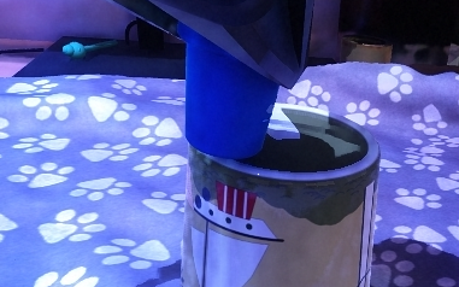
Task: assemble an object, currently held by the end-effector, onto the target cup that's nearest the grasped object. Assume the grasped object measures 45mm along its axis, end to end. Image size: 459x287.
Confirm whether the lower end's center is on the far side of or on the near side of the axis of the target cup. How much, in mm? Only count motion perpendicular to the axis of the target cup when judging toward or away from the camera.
Near side, 19.8 mm

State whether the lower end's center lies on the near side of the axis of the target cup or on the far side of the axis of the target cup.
Near side

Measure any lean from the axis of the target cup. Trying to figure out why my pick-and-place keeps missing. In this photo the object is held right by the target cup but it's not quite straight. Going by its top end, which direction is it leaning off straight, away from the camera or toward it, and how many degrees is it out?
Toward the camera, 2°

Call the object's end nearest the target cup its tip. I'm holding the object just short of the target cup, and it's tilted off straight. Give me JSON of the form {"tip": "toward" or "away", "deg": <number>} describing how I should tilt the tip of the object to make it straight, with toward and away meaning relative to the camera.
{"tip": "toward", "deg": 2}

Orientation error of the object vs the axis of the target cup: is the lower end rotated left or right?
Left

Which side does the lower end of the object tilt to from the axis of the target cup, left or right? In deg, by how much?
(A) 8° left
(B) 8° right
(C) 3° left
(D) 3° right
A

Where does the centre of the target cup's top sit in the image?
(287, 137)

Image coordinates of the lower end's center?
(224, 143)

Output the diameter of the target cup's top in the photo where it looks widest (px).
192 px

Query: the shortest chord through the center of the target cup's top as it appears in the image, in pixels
71 px

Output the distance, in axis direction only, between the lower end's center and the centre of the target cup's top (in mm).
4.5 mm

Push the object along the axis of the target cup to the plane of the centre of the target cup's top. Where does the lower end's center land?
(224, 154)

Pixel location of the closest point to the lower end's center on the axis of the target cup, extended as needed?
(288, 127)

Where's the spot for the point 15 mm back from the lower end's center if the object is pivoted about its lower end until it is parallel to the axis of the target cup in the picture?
(223, 103)
